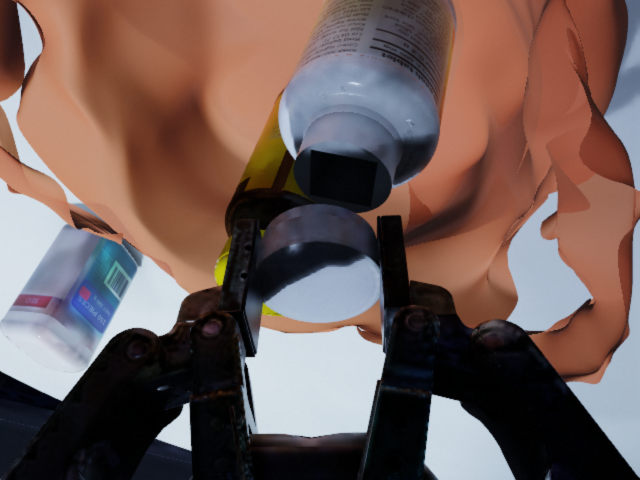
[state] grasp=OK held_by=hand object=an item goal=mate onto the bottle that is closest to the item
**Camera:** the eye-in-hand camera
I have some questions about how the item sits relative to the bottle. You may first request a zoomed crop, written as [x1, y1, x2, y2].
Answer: [200, 120, 440, 360]
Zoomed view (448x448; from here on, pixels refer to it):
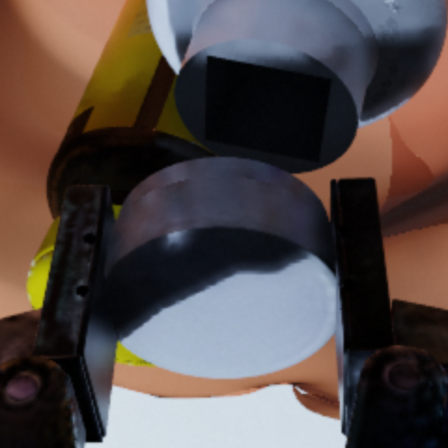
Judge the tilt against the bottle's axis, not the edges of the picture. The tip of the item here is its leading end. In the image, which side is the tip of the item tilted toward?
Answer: Left
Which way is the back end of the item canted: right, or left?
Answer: It's canted right.
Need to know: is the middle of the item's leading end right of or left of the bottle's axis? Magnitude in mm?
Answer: Left, 0.7 mm
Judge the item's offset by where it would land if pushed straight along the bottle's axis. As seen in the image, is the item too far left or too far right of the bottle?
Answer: Too far left
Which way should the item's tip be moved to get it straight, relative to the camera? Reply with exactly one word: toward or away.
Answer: toward
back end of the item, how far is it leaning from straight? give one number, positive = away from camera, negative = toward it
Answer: -7°
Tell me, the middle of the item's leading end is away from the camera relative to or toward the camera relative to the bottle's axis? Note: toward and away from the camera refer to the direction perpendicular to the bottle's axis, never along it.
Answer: Away
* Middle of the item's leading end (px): [223, 234]
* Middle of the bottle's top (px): [264, 111]
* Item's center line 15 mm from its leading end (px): [221, 302]
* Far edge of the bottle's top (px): [246, 169]
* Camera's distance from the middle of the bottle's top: 18.4 cm
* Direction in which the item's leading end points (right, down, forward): [0.02, -0.73, 0.68]
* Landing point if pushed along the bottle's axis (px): [246, 159]
